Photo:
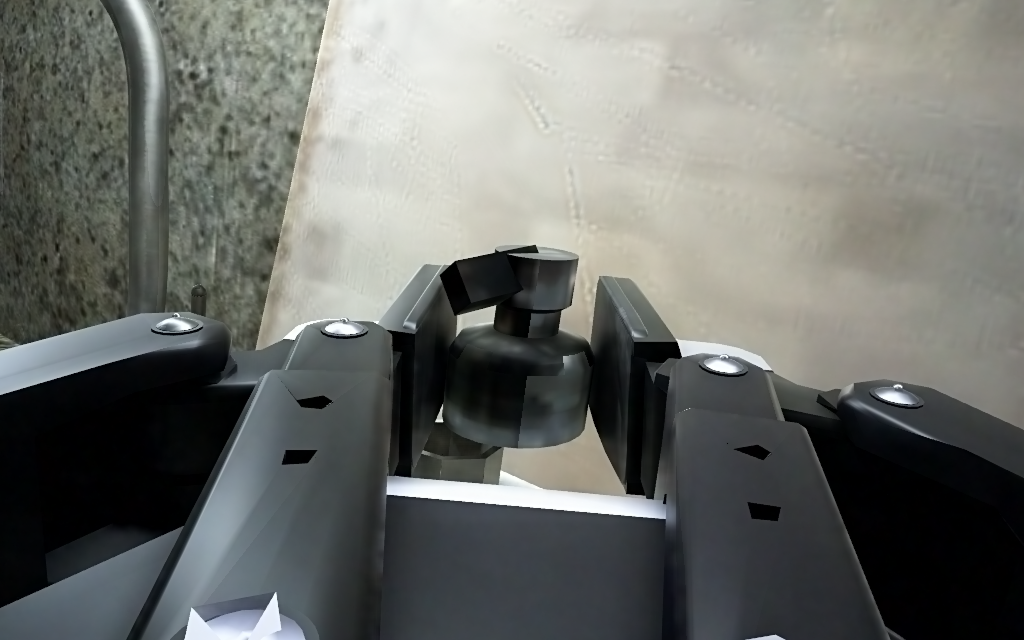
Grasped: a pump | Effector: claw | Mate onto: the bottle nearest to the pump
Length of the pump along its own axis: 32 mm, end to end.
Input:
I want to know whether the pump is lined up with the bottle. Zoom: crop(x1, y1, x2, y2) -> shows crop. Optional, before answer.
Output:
crop(320, 190, 720, 590)
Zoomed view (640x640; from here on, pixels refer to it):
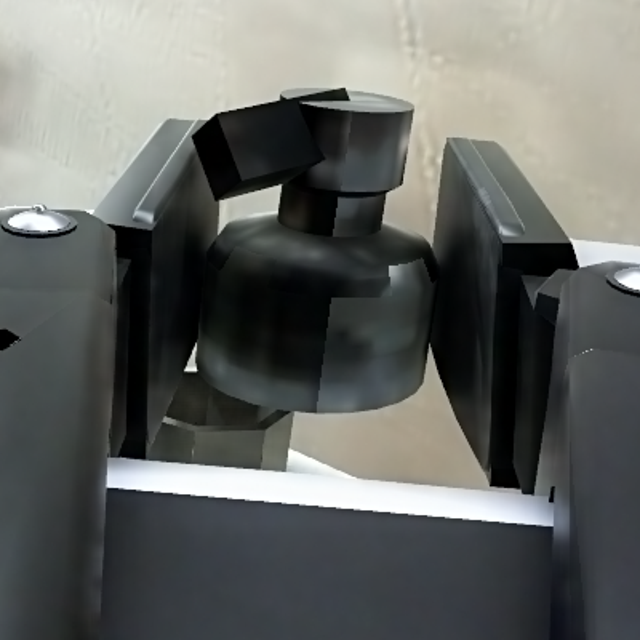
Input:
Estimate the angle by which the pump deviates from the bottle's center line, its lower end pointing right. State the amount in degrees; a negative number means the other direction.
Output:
0
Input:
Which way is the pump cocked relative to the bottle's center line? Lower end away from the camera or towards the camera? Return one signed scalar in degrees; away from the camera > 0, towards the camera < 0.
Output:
2
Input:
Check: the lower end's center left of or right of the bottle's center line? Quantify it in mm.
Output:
11.1 mm right
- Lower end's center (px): (310, 370)
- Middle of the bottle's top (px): (205, 396)
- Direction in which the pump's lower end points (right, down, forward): [-0.13, 0.96, 0.24]
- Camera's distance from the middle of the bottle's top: 13.0 cm
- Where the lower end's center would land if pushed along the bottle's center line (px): (304, 409)
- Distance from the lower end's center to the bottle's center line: 11.1 mm
